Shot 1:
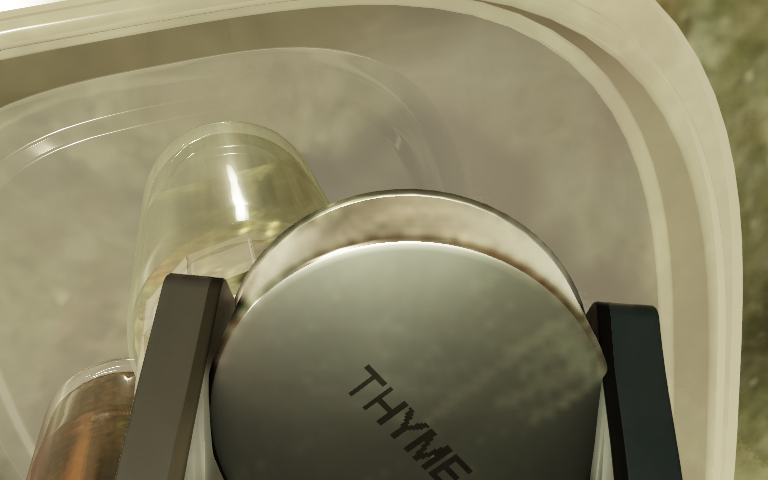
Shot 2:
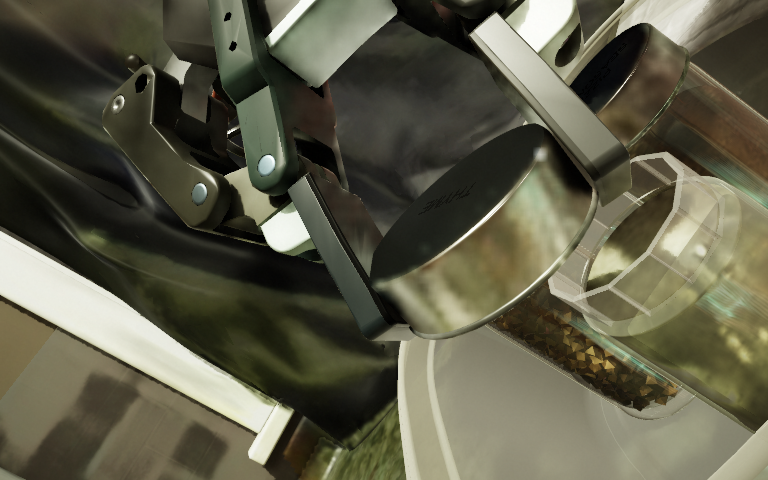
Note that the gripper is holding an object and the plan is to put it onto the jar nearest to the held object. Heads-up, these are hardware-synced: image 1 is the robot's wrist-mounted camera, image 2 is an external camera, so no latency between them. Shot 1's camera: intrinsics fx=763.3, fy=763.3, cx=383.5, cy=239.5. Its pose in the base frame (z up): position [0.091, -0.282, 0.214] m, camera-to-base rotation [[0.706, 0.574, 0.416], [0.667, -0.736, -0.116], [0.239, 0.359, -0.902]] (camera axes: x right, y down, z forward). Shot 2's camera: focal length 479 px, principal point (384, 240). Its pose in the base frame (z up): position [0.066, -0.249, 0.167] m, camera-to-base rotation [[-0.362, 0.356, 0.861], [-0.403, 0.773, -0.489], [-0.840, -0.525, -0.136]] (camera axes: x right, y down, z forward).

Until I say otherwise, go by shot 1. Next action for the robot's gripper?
Tilt the object's tail end 14.0° right and 4.9° to the far side, pivoting on its leading end. Shift the object 18 mm left and 8 mm to the far side. Then slide it straight on.
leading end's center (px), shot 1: (406, 360)
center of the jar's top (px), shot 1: (266, 375)
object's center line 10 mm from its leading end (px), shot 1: (407, 405)
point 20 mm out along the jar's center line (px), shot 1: (282, 457)
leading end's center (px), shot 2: (494, 252)
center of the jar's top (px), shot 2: (605, 226)
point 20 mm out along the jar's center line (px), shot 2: (532, 176)
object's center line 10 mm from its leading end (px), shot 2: (461, 216)
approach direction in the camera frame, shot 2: [0.84, 0.52, 0.14]
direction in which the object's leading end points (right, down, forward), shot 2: [0.68, 0.70, 0.22]
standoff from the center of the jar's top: 21 mm
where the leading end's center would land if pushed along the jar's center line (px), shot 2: (576, 305)
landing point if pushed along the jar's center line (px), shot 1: (369, 290)
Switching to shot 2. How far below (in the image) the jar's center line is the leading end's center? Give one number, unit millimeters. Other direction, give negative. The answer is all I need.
17
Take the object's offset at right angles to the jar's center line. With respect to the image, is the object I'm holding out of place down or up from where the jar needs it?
down
